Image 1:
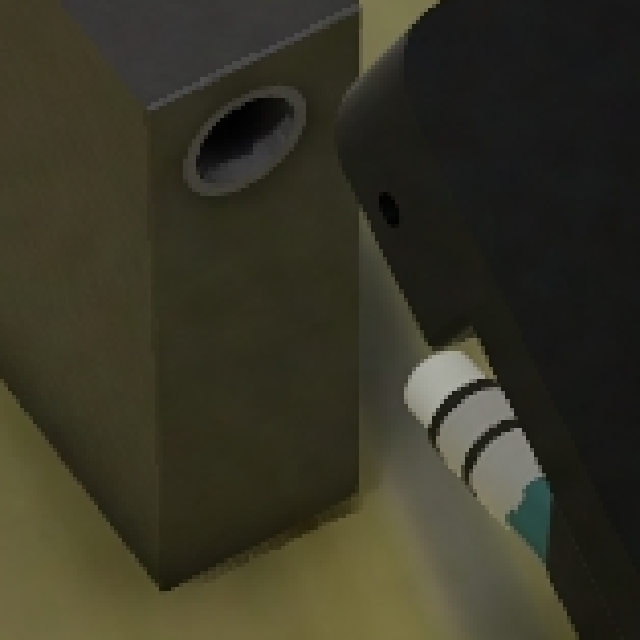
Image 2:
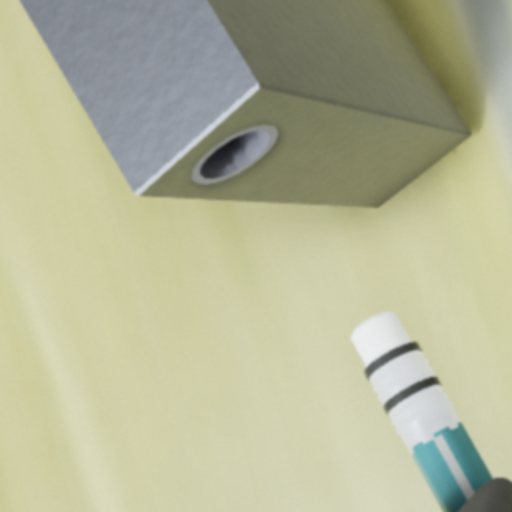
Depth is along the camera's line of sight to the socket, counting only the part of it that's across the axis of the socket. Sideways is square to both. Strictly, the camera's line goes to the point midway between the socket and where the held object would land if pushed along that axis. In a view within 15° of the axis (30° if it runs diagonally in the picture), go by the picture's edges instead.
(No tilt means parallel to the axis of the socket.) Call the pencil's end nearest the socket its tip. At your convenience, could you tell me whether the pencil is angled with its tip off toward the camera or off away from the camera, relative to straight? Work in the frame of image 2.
Away
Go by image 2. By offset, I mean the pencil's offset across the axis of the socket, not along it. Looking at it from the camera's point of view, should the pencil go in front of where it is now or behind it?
front
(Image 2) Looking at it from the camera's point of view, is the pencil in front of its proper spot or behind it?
behind
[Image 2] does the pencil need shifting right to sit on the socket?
no
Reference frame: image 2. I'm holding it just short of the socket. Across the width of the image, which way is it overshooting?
To the right.
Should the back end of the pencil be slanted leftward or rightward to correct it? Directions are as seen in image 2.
It should be slanted rightward.
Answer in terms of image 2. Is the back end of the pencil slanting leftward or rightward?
It slants leftward.
